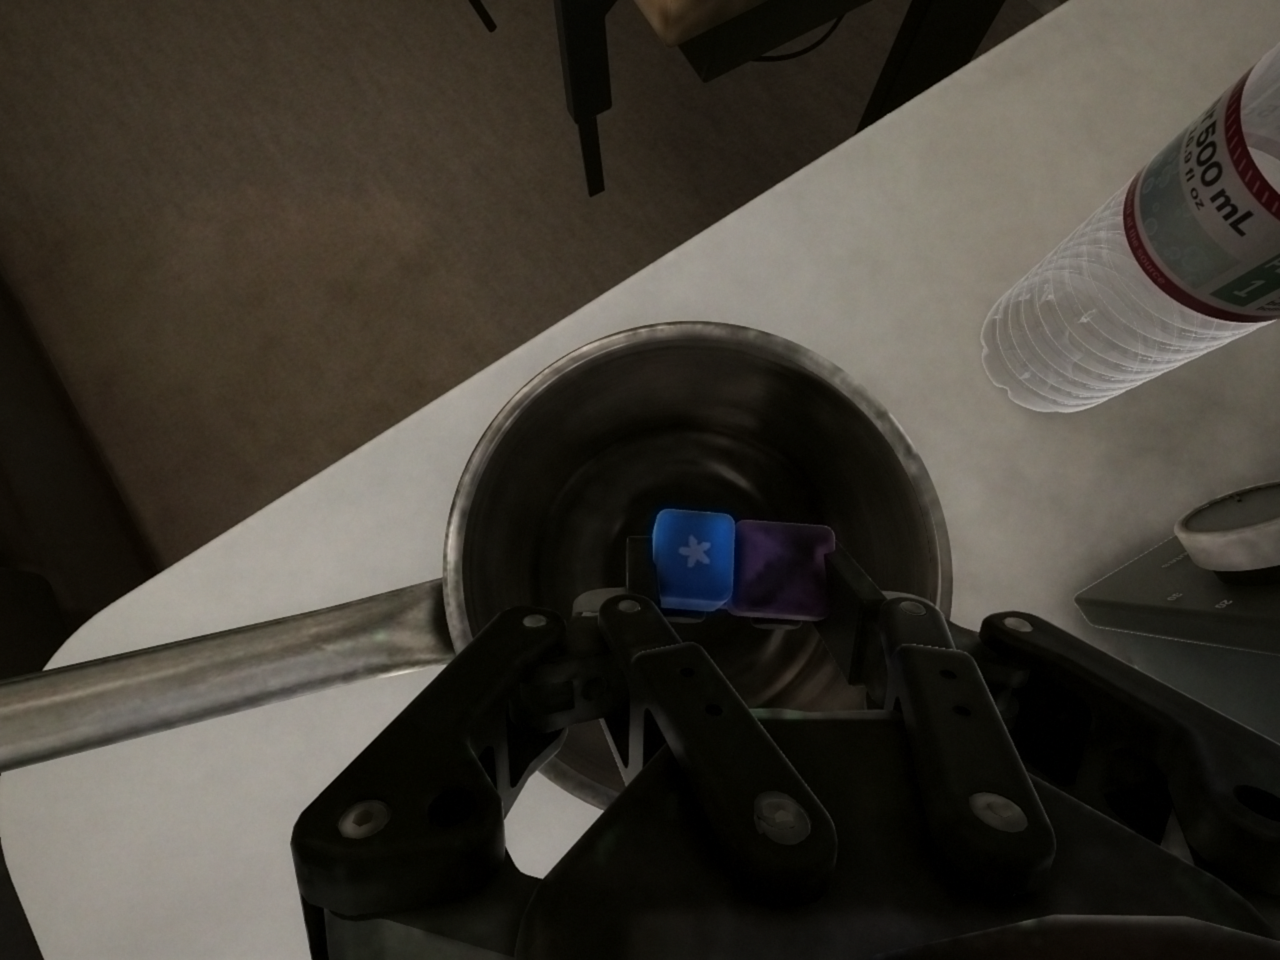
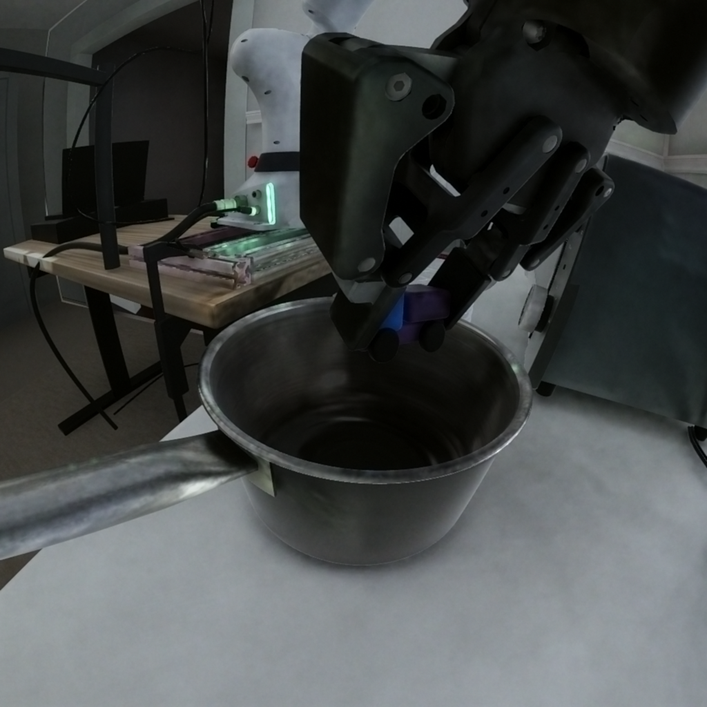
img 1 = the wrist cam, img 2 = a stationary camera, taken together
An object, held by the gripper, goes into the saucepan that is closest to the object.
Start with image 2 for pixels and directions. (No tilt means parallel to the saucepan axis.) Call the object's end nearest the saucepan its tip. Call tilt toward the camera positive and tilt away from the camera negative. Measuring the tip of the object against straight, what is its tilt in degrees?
+9°
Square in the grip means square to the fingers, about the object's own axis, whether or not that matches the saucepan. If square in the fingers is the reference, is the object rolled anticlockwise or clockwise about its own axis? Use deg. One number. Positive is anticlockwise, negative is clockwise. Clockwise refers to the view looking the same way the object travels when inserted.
-4
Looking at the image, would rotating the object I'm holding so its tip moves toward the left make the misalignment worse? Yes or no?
No
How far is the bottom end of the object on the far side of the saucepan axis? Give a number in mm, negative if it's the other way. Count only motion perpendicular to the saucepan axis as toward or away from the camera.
-1.0
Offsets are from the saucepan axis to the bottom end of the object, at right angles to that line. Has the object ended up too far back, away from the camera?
No
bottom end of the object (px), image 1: (724, 581)
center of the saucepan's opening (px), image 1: (695, 554)
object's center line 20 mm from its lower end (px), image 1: (737, 567)
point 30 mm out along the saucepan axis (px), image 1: (703, 544)
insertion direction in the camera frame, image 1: [0.02, 0.21, 0.98]
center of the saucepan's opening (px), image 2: (367, 352)
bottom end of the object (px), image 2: (393, 349)
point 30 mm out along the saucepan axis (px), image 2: (372, 291)
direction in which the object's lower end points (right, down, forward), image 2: [-0.02, 0.94, 0.33]
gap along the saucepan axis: 3.4 mm
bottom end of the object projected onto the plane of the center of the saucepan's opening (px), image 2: (392, 356)
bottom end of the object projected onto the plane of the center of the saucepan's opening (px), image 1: (723, 582)
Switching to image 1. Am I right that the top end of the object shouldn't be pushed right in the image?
Yes
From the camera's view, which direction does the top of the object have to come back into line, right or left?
Left
